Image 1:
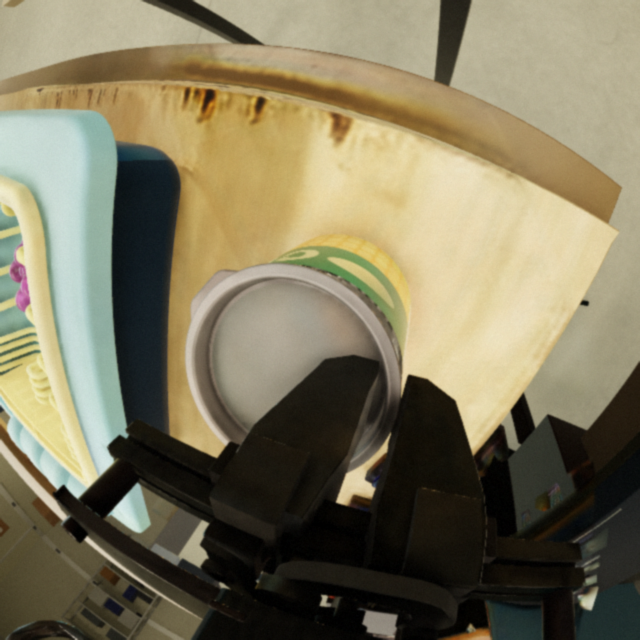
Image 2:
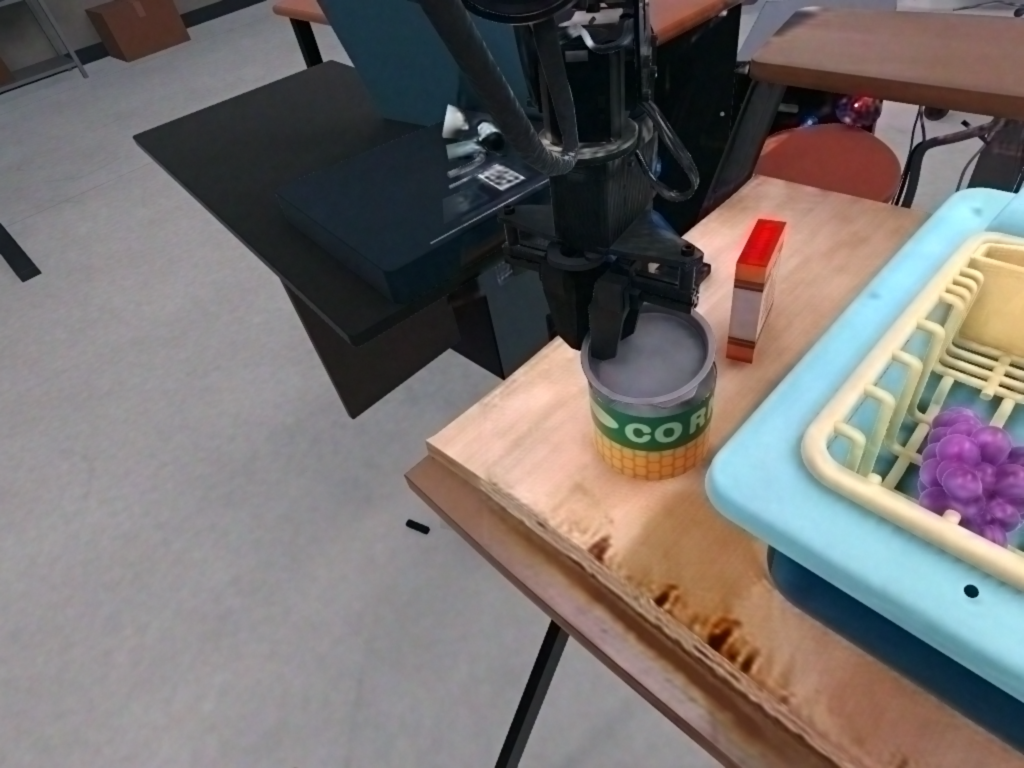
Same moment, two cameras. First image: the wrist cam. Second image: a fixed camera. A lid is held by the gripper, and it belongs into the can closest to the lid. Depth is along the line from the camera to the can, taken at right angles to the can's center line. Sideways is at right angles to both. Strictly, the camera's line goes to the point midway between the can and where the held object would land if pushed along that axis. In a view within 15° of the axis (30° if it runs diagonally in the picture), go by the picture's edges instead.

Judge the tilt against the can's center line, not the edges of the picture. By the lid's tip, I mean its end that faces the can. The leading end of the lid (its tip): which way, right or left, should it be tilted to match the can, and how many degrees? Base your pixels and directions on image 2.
Left, 4°
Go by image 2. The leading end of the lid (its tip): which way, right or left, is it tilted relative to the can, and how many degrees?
Right, 4°
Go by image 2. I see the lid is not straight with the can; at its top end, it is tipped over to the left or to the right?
It is tipped to the left.
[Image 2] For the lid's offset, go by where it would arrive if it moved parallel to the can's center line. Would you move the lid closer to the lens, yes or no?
No
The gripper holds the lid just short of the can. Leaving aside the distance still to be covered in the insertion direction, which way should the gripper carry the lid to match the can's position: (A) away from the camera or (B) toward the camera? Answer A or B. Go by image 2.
A
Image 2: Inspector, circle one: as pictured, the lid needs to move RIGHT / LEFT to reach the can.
Right
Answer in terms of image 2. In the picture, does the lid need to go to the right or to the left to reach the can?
It needs to go to the right.
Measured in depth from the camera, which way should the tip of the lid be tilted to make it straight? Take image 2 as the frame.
Toward the camera
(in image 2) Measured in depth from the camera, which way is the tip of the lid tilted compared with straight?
Away from the camera
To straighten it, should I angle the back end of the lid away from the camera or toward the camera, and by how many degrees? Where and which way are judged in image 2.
Away from the camera, 10 degrees
